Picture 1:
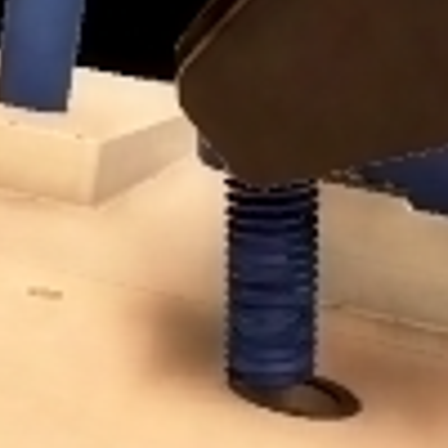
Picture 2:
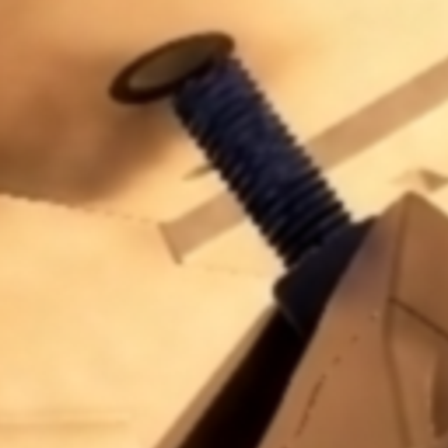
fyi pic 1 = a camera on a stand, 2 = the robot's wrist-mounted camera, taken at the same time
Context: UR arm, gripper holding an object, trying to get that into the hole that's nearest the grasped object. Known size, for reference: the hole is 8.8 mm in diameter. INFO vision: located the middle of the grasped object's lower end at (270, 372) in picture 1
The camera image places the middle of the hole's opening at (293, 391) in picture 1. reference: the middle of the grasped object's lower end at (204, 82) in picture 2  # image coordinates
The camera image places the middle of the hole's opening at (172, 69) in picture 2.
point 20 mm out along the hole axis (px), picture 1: (337, 182)
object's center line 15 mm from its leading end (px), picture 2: (294, 210)
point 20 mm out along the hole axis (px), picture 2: (258, 256)
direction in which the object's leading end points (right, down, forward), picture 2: [-0.57, -0.80, 0.16]
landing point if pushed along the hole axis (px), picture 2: (196, 65)
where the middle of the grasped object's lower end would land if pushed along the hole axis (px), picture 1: (266, 390)
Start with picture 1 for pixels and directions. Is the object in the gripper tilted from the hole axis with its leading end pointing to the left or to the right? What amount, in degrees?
9° right
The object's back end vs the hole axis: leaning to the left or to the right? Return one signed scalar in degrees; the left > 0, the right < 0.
9
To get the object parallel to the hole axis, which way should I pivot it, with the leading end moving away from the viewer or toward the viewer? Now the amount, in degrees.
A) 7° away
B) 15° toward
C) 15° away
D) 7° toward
D
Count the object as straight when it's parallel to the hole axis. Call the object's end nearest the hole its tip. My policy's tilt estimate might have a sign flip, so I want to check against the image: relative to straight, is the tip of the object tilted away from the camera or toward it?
The tip is tilted away from the camera.
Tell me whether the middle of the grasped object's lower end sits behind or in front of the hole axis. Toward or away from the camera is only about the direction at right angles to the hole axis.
in front
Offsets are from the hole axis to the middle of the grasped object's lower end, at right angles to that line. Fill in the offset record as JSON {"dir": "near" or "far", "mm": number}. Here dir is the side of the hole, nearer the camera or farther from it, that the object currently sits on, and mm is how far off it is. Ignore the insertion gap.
{"dir": "near", "mm": 1}
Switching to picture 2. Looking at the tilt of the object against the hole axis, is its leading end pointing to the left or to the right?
left
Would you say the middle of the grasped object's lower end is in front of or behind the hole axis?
behind
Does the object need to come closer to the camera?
Yes.
